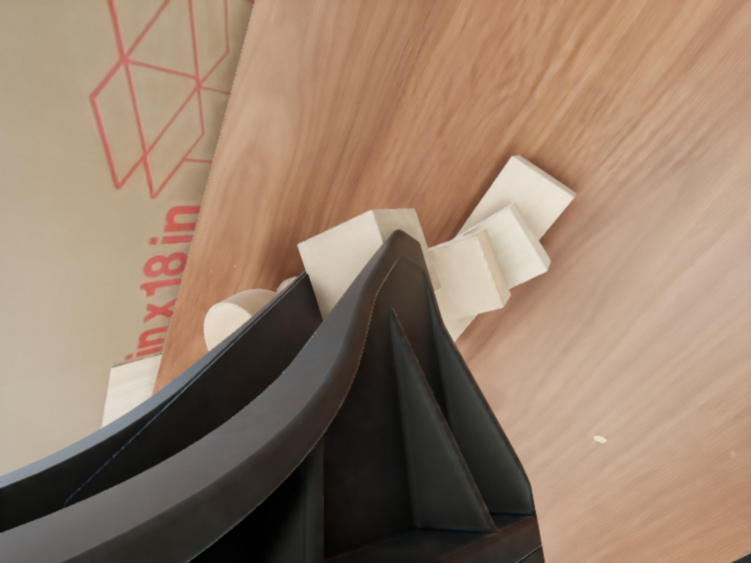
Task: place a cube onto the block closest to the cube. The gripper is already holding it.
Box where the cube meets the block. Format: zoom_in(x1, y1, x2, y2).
zoom_in(270, 90, 580, 400)
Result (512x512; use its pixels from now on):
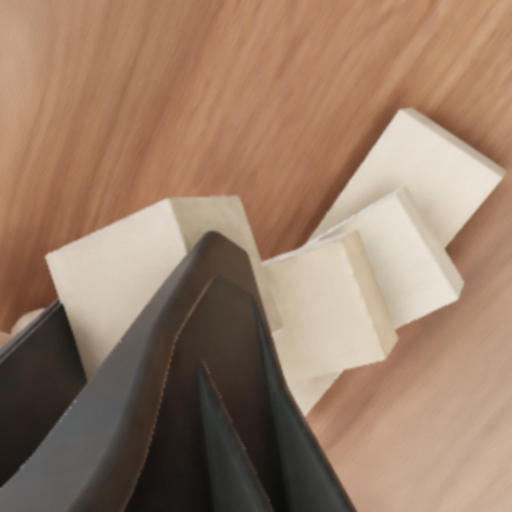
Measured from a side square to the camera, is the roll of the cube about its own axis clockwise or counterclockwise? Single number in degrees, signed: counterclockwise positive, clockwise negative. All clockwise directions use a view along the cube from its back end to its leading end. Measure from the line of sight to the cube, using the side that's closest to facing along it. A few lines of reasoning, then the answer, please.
Across its leading end, its midline runs from [180, 220] to [223, 347]
Square to the camera, that would run from [183, 219] to [219, 347]
So it's rolled about 4° counterclockwise
So: 4
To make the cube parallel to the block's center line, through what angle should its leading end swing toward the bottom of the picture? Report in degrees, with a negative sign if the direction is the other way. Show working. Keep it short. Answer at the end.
Leading end at [201, 283]
20 mm back along its center line: [152, 297]
If it were straight, that would be at [155, 309]
The difference has a component of 10.9 px toward the top of the picture
At about 5.01 px/mm, that's 10.9 / 5.01 = 2.2 mm
Its back end leans asin(2.2 / 20) = 6° that way, so its leading end points toward the bottom of the picture
So: -6
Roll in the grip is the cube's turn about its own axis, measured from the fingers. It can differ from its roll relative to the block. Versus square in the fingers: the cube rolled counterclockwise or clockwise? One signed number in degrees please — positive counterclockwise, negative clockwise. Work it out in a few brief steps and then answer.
Across its leading end, its midline runs from [180, 220] to [223, 347]
Square in the fingers, that would run from [180, 220] to [222, 347]
So it's rolled about 1° counterclockwise
So: 1
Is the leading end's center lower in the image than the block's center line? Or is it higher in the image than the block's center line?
higher
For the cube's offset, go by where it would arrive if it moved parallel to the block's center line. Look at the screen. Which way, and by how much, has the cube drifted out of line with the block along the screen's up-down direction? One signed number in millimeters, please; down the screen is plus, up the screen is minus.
-10.8 mm
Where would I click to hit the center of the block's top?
[305, 317]
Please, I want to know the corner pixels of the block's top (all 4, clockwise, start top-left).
[230, 277], [340, 238], [387, 361], [274, 388]
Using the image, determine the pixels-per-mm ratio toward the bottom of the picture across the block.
4.1
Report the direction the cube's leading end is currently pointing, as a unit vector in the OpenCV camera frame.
[0.50, -0.17, 0.85]
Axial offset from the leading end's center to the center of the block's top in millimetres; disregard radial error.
19.8 mm
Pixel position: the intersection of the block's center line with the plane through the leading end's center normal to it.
[275, 344]
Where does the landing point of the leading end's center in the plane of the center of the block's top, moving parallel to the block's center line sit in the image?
[238, 263]
